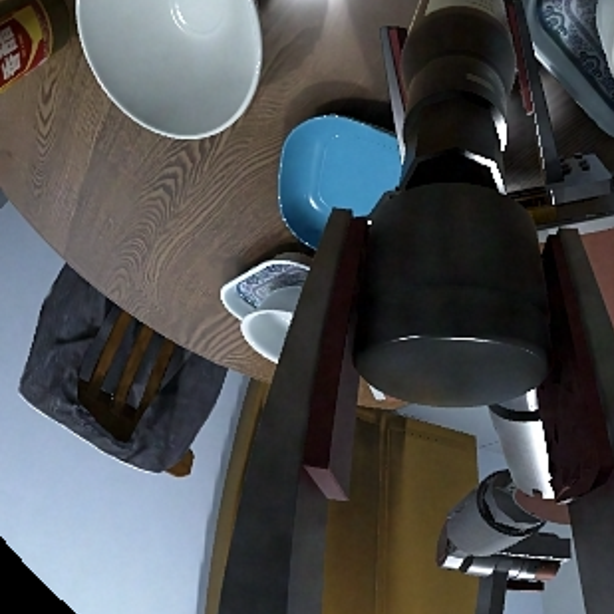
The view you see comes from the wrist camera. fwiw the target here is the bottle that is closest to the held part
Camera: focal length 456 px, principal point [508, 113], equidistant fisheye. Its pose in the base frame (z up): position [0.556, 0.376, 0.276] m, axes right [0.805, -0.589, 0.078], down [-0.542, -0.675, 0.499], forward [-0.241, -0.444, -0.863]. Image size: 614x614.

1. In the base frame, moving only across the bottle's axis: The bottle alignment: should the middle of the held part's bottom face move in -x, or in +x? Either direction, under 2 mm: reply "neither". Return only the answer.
-x
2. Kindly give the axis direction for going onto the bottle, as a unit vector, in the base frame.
[0.00, 0.00, -1.00]
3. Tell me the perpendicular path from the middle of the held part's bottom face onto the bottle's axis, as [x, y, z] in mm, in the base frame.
[-5.8, -5.9, 0.0]
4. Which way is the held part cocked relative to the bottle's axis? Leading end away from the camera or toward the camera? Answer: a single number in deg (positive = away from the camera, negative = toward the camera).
-5
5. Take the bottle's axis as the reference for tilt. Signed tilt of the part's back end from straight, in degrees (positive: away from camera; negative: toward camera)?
+5°
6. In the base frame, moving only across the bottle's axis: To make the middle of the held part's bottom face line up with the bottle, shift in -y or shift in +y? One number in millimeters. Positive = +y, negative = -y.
-5.9
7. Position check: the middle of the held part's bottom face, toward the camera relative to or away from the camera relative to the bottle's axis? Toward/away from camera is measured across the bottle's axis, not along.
Toward
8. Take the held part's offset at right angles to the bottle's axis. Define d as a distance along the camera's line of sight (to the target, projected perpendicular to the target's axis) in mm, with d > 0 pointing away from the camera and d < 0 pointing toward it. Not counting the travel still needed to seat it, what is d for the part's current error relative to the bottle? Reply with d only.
-8.3
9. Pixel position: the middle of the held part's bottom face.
[453, 243]
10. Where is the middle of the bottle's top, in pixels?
[452, 191]
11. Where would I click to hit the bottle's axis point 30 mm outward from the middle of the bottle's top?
[450, 291]
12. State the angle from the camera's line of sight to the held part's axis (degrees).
51°
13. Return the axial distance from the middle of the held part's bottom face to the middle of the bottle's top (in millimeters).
25.1 mm
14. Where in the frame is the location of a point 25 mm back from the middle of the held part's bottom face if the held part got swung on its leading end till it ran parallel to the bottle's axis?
[452, 362]
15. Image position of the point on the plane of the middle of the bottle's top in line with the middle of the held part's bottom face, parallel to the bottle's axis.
[455, 163]
